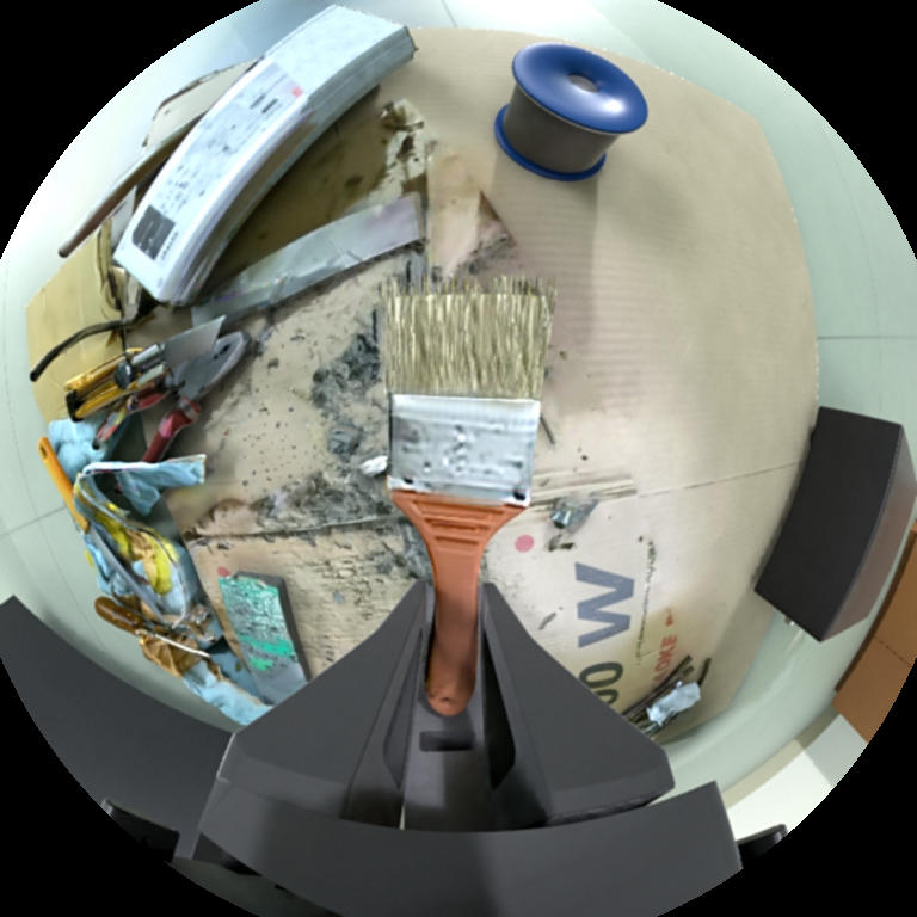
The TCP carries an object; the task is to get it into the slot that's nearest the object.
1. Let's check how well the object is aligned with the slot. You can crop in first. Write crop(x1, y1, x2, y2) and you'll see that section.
crop(350, 550, 590, 790)
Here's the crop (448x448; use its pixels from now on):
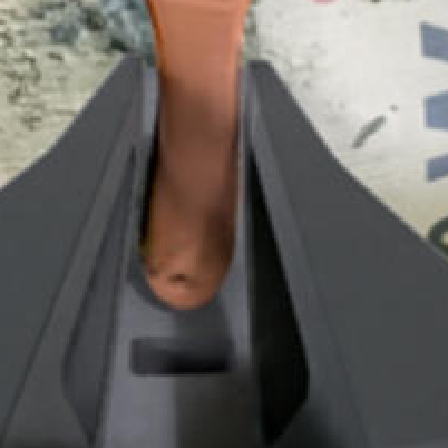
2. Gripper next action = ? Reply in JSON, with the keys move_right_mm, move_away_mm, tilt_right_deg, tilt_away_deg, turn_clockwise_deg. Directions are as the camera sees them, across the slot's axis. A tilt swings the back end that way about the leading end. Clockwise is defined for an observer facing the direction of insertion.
{"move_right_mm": 0.3, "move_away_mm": -12.5, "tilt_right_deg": 0, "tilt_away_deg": -1, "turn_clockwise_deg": -11}
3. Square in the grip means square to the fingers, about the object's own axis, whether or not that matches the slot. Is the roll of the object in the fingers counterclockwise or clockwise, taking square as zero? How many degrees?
Clockwise, 6°
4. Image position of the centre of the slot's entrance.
x=182, y=355
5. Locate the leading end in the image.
x=184, y=299
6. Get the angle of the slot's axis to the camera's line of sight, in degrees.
29°
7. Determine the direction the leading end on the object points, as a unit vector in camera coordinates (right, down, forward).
[-0.04, 0.97, 0.24]
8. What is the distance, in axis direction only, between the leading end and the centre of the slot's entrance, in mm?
5.6 mm
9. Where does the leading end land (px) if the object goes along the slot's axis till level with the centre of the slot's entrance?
x=183, y=311
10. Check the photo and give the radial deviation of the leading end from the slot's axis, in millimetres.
12.5 mm
